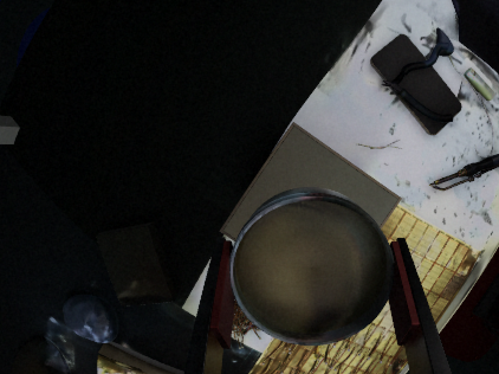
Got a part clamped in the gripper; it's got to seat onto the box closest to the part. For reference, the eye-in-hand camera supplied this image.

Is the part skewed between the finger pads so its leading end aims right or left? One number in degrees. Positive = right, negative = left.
0
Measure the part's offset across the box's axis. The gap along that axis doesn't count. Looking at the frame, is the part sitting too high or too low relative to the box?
Too high
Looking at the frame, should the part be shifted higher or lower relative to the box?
Lower
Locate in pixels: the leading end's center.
[310, 255]
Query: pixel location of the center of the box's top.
[311, 216]
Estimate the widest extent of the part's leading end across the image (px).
139
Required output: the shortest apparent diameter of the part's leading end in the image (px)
129
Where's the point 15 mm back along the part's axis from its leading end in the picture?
[311, 266]
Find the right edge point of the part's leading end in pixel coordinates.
[379, 252]
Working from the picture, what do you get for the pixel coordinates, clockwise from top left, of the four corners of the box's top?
[293, 121], [402, 198], [329, 300], [218, 231]
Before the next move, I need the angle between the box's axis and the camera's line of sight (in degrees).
13
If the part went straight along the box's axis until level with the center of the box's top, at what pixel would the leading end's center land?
[302, 200]
